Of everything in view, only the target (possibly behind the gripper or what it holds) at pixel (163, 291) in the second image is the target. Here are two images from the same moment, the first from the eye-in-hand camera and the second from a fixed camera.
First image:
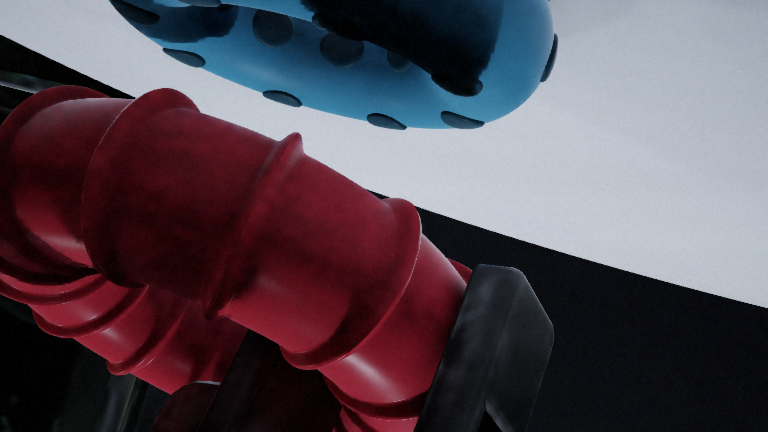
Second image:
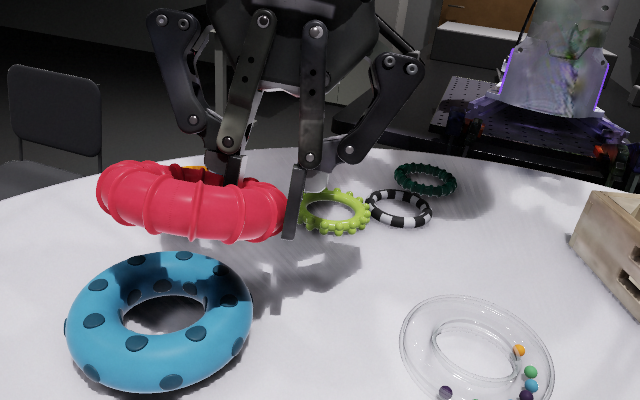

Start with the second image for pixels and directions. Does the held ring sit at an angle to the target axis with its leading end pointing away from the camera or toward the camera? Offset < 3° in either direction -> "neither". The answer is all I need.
Toward
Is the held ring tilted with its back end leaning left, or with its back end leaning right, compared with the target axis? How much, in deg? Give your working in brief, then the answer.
Leading end at (193,225)
20 mm back along its center line: (199,188)
If it were straight, that would be at (192,192)
The difference has a component of 7.6 px right
At about 1.99 px/mm, that's 7.6 / 1.99 = 3.8 mm
Its back end leans asin(3.8 / 20) = 11° that way, so its leading end points left
So: Right, 11°
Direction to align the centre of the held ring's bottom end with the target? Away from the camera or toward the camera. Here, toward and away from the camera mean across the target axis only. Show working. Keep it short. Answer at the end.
The second image: leading end at (193,225), target at (163,291)
The first image: leading end at (266,233), target at (305,74)
Let g be the gap along the axis, d the offset away from the second image's camera, and s the offset to the right in the second image
s ≈ 17.4 mm
In the second image it looks 32.7 mm out along the axis: 0.77 g + 0.64 d - 0.03 s = 32.7
In the first image it looks 29.6 mm out along the axis: 0.97 g - 0.12 d - 0.2 s = 29.6
Solving: g = 35.3 mm, d = 9.5 mm
So: Toward
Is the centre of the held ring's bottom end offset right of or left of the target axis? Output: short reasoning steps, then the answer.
Leading end at (193,225), target at (163,291)
Gap along the axis ≈ 35.3 mm
Pushed straight on, it lands at (195,277)
Its miss has a component of 32.9 px right
Scale that way ≈ 1.89 px/mm
Offset = 32.9 / 1.89 = 17.4 mm
So: Right
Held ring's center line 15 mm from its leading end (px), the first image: (229,304)
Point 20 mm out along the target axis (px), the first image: (279,165)
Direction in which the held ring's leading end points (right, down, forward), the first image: [0.36, -0.82, 0.45]
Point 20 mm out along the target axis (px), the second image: (161,261)
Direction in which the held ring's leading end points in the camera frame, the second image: [-0.19, 0.98, 0.11]
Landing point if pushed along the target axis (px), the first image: (317,51)
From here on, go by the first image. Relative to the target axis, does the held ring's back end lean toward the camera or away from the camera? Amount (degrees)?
Toward, 20°
